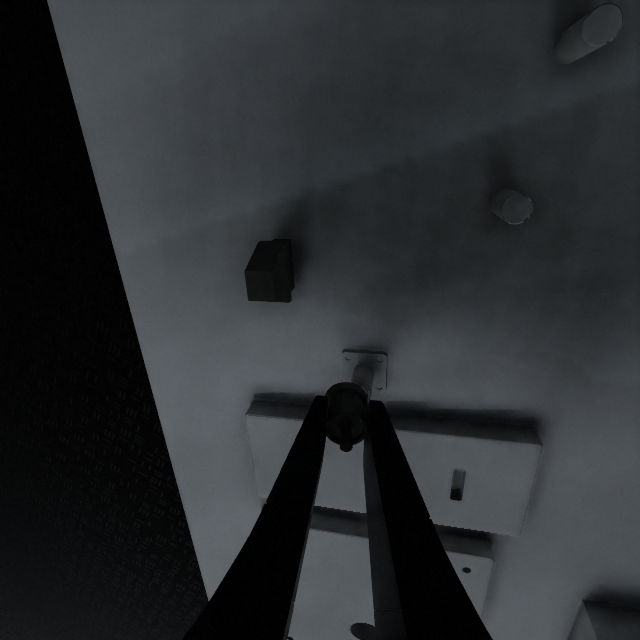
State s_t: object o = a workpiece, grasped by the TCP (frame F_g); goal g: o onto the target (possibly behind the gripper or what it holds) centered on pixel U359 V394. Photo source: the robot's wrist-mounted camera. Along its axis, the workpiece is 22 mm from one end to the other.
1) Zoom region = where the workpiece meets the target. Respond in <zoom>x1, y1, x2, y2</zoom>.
<zoom>260, 340, 400, 480</zoom>
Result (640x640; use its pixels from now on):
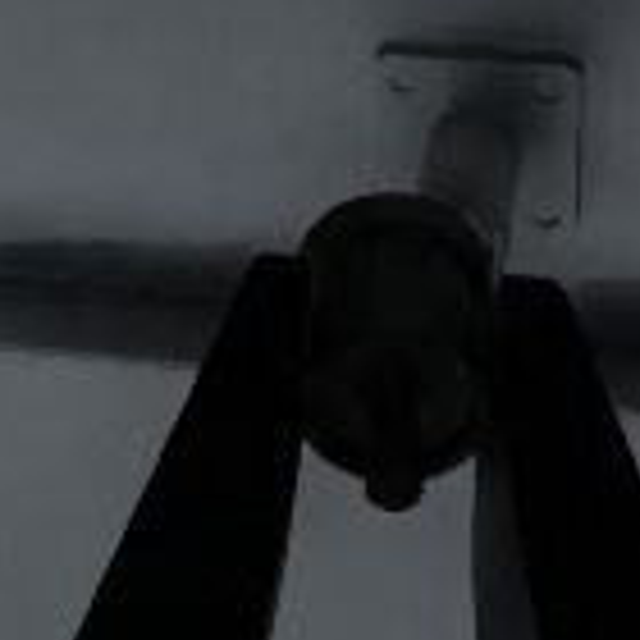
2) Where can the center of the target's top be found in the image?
(454, 249)
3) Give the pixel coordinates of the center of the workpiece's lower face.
(392, 268)
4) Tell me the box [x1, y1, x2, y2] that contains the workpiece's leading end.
[295, 188, 490, 345]
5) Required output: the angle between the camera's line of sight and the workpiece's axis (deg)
38.2
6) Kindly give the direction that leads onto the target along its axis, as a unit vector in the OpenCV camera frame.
[0.21, -0.40, 0.89]
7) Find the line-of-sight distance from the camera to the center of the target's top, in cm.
13.7 cm
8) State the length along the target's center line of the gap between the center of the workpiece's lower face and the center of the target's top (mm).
7
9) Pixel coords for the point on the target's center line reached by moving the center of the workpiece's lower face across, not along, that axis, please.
(443, 306)
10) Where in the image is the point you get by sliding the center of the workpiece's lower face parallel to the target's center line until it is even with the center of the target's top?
(406, 213)
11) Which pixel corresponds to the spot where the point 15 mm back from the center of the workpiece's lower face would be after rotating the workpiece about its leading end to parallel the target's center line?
(358, 402)
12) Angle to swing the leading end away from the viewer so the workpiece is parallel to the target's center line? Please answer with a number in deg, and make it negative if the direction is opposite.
0.7
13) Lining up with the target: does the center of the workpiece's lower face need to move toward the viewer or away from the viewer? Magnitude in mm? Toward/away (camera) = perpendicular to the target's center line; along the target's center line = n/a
2 mm away
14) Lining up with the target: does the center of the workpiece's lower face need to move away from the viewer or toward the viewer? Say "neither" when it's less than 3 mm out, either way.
neither
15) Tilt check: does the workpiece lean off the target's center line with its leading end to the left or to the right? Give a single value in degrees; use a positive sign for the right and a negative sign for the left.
-9.0
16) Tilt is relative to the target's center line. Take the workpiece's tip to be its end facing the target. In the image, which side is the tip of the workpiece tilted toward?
Left
